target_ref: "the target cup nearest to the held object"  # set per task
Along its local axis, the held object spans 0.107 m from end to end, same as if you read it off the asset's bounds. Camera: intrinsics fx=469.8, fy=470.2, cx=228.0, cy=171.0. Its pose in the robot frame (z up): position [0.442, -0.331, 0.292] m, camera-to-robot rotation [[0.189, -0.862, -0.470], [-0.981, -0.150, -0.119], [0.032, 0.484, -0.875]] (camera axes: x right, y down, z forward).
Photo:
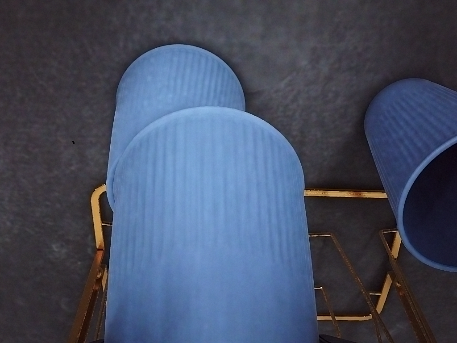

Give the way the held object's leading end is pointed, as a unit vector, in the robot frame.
[0.02, 0.02, -1.00]
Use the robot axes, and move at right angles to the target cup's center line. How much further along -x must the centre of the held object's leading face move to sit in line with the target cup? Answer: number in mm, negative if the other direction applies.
6.5
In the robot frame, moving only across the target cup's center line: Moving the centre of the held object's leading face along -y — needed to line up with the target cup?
No
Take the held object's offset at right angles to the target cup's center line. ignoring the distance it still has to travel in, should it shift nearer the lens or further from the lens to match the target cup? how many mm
further from the lens, 5.0 mm
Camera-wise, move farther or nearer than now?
Farther
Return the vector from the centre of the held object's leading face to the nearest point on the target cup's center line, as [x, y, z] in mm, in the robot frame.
[-6.5, 18.2, 0.0]
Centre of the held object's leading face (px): (209, 193)
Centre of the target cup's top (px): (168, 193)
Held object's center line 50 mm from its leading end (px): (211, 269)
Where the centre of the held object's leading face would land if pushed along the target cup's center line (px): (209, 187)
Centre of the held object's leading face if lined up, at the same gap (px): (167, 199)
